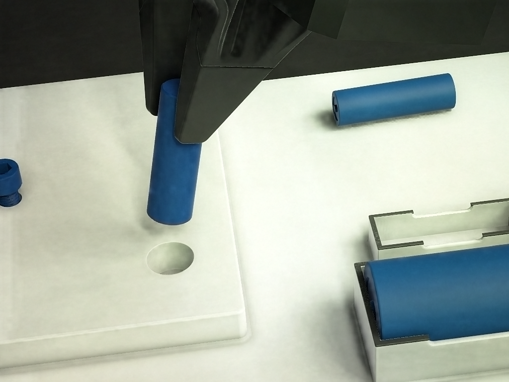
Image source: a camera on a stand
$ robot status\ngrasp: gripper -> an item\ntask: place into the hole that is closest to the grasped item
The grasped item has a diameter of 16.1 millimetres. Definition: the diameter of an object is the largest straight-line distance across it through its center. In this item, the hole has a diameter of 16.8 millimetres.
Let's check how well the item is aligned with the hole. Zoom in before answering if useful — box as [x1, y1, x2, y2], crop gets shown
[60, 80, 260, 280]
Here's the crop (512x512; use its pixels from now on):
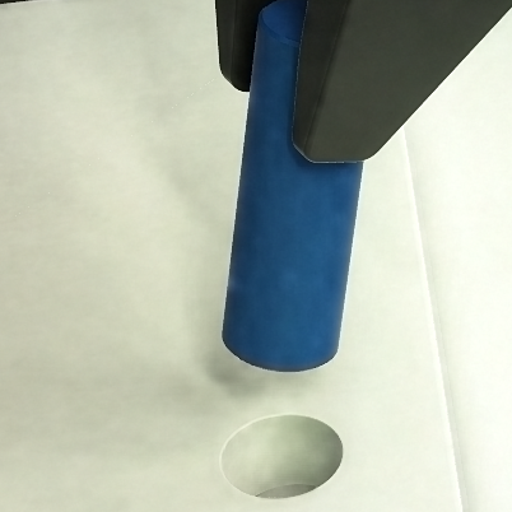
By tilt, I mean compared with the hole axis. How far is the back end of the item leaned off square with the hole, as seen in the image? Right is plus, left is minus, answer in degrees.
13°
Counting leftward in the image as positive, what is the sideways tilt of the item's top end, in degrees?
-13°
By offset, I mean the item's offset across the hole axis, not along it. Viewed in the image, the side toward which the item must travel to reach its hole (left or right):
Left
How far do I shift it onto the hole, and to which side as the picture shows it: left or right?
1.9 mm to the left
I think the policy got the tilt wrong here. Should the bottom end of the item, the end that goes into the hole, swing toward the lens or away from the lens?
away
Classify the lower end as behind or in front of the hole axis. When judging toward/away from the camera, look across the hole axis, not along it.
behind
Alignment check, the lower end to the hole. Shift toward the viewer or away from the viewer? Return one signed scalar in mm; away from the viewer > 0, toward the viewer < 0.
-7.7
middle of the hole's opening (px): [281, 455]
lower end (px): [279, 343]
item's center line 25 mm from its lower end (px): [300, 184]
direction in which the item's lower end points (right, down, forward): [-0.14, 0.86, 0.49]
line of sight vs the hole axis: 47°
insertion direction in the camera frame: [0.06, 0.76, 0.64]
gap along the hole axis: 13.7 mm
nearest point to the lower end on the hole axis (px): [271, 381]
